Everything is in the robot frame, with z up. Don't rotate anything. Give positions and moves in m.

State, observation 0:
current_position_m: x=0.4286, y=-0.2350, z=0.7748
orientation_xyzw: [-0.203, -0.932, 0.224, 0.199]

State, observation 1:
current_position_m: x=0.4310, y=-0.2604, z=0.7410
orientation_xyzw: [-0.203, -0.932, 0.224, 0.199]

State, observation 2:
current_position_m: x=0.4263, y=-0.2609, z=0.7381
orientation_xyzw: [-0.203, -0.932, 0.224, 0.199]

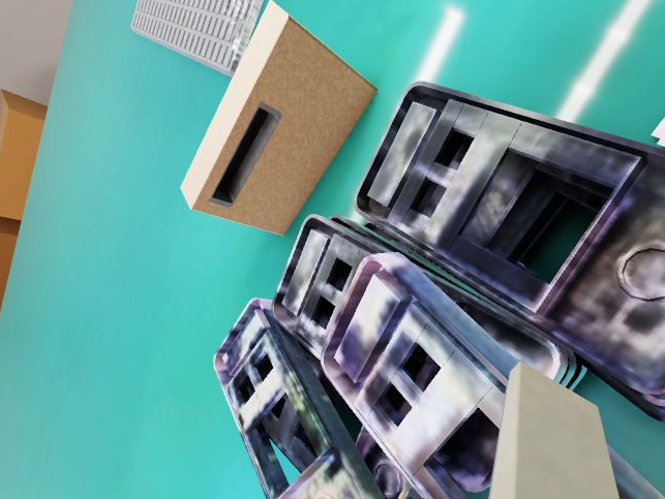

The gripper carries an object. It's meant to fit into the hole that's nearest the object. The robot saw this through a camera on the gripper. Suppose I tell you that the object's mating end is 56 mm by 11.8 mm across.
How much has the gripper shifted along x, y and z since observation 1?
x=-0.0047, y=-0.0005, z=-0.0029
